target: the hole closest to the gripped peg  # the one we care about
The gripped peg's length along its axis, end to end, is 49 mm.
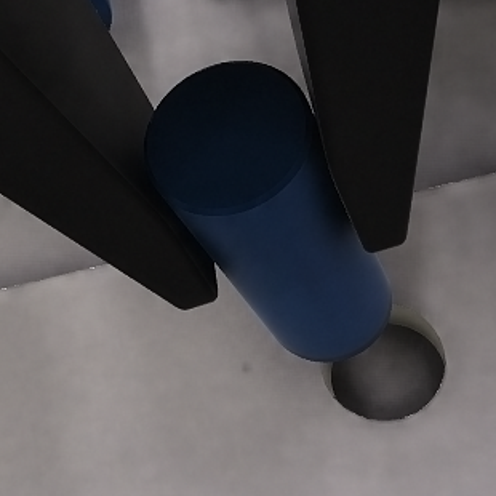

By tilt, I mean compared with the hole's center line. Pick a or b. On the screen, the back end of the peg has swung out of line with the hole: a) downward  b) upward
b
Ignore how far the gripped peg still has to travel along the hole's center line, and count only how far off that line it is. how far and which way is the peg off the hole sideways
4.8 mm left
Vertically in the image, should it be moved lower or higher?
Lower
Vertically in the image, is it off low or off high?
High
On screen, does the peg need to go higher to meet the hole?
No
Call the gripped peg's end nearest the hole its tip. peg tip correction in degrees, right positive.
-4
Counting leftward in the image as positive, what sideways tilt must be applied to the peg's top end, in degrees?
-4°
